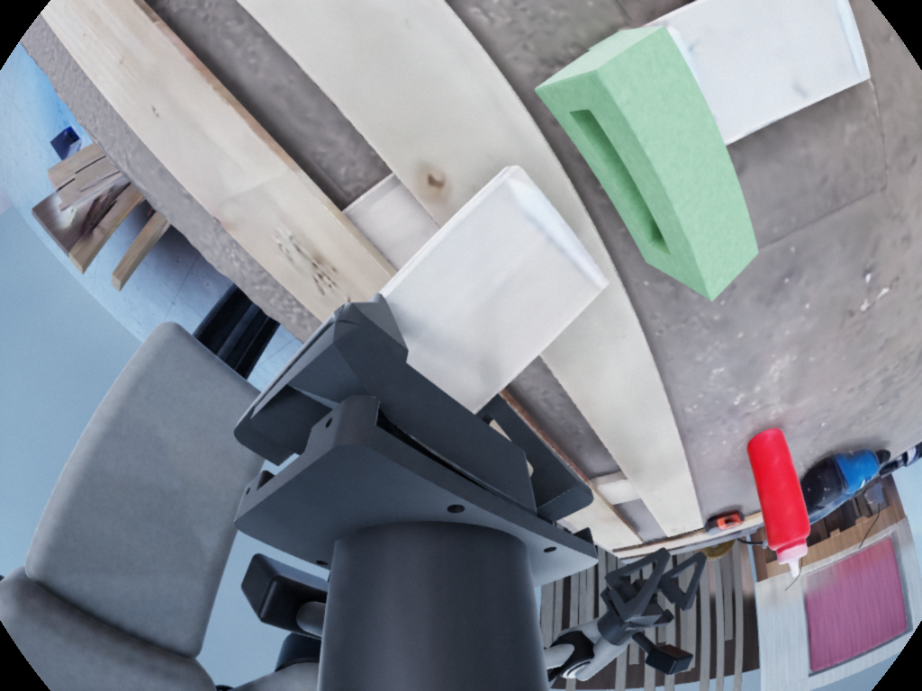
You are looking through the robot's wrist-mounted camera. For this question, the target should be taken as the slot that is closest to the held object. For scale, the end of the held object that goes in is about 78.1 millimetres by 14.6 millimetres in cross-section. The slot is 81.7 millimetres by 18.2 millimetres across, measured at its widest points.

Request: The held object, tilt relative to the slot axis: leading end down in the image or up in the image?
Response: Up
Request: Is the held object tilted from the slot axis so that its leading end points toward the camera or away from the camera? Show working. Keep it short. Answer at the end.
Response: If it were straight, the held object would be seen about 78° from end-on
It's seen about 72° from end-on
Its tail end leans 78 - 72 = 6° toward the camera, so its leading end points away from the camera
Final answer: Away
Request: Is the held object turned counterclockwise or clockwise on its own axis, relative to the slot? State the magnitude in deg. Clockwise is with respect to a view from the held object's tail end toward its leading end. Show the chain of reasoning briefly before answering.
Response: Across its leading end, its midline runs from [515, 164] to [602, 279]
Matched to the slot, that would run from [516, 164] to [601, 279]
So it's rolled about 2° counterclockwise
Final answer: Counterclockwise, 2°
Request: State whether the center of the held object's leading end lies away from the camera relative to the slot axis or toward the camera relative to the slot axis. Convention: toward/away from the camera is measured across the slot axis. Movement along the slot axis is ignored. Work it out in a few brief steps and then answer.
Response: Leading end at [564, 225], slot at [626, 185]
Gap along the axis ≈ 32.0 mm
Pushed straight in, it lands at [610, 186]
Its miss has a component of 13.1 px away from the camera
Scale that way ≈ 0.76 px/mm
Offset = 13.1 / 0.76 = 17.2 mm
Final answer: Away
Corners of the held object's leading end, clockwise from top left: [509, 165], [522, 163], [610, 283], [595, 276]
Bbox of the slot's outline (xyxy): [568, 109, 671, 256]
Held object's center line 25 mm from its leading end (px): [529, 260]
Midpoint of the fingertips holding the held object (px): [432, 354]
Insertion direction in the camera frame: [0.74, -0.64, -0.21]
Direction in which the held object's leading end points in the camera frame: [0.70, -0.71, -0.11]
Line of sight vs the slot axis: 67°
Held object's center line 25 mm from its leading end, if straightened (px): [526, 258]
